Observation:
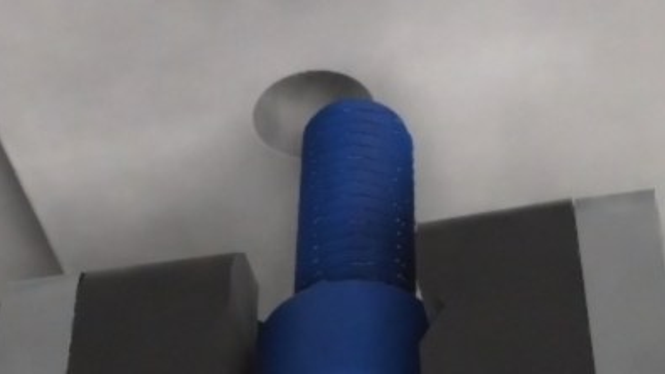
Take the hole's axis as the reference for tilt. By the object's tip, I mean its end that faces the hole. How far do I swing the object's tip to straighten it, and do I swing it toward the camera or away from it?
7°, toward the camera

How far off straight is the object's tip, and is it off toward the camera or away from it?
7°, away from the camera

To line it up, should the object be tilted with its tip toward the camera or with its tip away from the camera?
Tilt it 7° with its tip toward the camera.

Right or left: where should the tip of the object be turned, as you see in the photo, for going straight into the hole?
left

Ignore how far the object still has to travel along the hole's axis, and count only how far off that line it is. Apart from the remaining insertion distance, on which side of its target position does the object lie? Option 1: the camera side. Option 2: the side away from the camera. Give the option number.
1

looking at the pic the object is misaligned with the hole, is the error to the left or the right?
to the right
